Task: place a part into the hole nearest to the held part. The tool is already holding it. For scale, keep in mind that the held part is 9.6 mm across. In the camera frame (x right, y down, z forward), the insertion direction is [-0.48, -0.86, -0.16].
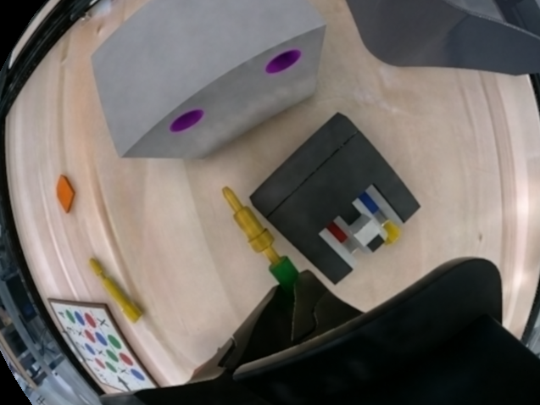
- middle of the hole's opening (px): [186, 121]
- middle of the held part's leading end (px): [224, 187]
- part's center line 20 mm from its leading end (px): [253, 230]
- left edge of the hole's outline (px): [172, 129]
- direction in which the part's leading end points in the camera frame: [-0.55, -0.82, -0.16]
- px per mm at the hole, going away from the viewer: 1.1

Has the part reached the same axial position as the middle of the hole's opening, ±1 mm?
no
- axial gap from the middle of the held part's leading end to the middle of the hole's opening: 28.6 mm
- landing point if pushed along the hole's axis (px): [191, 126]

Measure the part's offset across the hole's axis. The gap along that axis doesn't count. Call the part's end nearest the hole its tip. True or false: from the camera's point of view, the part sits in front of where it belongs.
False

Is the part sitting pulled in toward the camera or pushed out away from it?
Pushed out away from the camera, 6.8 mm.

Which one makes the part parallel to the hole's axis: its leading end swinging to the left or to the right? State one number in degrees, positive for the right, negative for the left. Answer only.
4

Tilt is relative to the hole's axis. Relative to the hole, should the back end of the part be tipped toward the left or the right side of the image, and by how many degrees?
Toward the left side, 4 degrees
